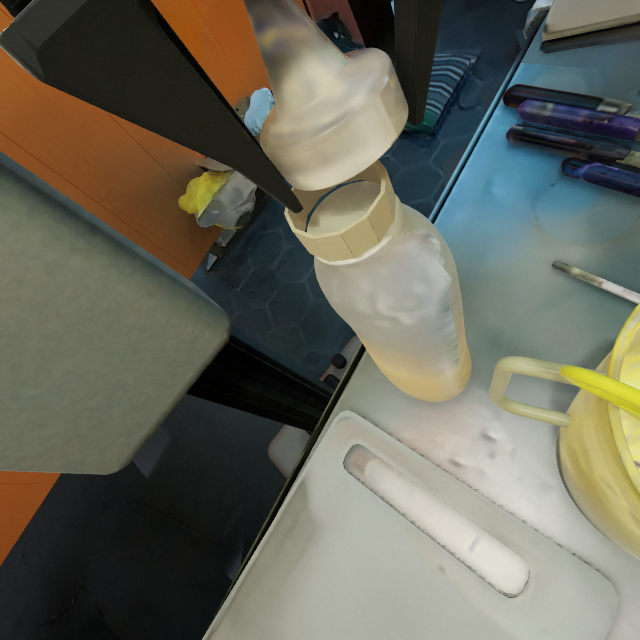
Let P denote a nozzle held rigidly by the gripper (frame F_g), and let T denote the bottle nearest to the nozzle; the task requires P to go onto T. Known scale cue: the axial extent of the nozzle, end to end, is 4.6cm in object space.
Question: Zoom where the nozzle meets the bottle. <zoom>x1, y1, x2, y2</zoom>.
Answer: <zoom>120, 0, 500, 380</zoom>
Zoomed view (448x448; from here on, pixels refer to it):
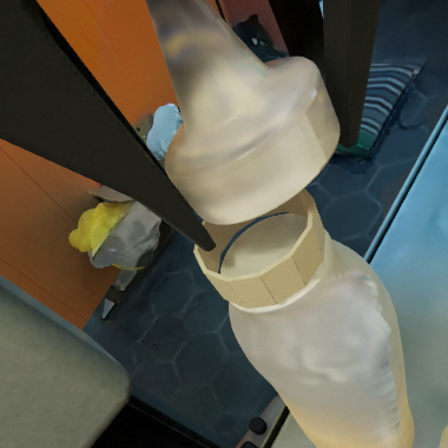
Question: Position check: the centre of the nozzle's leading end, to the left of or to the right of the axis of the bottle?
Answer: Right
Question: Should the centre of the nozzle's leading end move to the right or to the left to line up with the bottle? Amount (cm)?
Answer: Left, 1.05 cm
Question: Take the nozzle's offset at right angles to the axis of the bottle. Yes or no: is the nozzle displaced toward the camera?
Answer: No
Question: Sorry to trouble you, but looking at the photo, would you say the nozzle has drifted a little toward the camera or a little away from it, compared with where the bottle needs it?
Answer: away
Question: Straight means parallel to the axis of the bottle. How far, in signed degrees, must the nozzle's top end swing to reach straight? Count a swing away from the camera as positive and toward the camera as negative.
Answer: -10°
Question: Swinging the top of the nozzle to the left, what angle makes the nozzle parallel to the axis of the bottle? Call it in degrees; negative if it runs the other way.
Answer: -1
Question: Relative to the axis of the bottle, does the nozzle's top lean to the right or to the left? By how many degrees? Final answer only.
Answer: Left, 1 deg
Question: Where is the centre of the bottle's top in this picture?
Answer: (250, 226)
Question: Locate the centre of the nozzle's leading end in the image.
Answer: (264, 170)
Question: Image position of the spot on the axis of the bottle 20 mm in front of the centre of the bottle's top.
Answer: (221, 172)
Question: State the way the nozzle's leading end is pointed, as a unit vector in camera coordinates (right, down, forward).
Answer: [0.47, 0.52, 0.71]
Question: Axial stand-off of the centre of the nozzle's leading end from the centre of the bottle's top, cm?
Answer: 1.09 cm
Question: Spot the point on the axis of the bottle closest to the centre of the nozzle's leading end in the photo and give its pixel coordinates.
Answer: (235, 199)
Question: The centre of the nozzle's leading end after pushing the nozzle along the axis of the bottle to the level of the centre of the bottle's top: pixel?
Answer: (277, 200)
